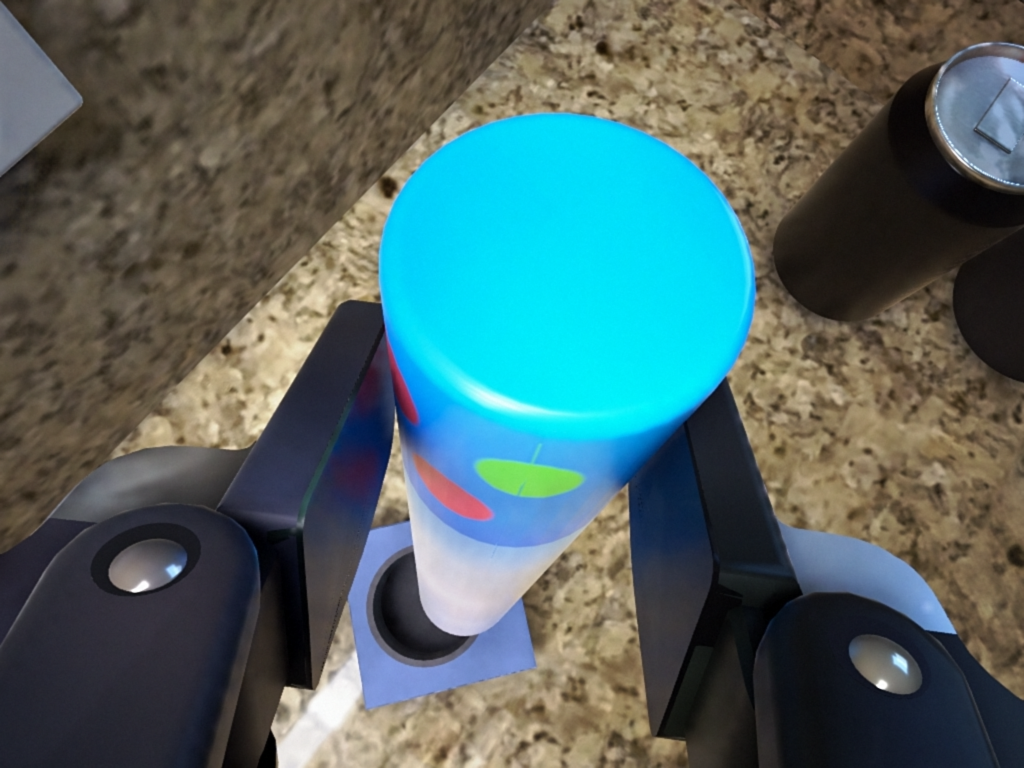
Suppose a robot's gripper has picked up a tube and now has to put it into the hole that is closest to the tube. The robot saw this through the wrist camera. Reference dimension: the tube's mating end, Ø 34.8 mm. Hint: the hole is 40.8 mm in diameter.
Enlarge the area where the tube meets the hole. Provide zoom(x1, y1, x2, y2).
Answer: zoom(290, 418, 640, 768)
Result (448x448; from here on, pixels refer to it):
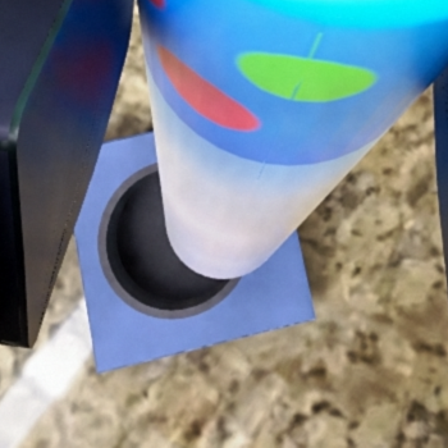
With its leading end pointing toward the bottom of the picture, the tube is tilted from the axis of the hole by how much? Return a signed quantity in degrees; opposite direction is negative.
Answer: +9
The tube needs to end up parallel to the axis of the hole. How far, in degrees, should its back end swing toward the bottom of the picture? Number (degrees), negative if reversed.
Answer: +9
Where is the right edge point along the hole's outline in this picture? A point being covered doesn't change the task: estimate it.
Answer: (244, 237)
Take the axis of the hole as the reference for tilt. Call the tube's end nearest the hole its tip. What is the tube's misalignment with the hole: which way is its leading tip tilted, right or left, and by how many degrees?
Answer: Left, 2 degrees
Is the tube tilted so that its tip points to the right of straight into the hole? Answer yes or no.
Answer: no
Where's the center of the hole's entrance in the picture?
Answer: (175, 237)
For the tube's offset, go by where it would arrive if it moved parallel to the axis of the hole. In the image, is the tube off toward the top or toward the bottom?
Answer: Top
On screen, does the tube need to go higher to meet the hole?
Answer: No
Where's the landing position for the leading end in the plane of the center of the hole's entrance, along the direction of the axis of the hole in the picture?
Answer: (225, 216)
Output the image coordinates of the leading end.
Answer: (224, 217)
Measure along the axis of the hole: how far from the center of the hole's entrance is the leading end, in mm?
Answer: Unclear from nearly end-on: probably 0 to 18 mm. A look from the side would help.
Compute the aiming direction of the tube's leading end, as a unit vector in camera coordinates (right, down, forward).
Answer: [-0.09, 0.40, 0.91]
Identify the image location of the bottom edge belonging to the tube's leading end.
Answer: (224, 279)
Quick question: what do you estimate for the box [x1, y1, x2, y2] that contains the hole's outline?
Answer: [106, 168, 243, 310]
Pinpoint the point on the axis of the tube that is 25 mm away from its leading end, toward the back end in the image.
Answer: (227, 204)
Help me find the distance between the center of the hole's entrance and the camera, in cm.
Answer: 27.9 cm
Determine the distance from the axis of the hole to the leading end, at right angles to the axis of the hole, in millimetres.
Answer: 16 mm
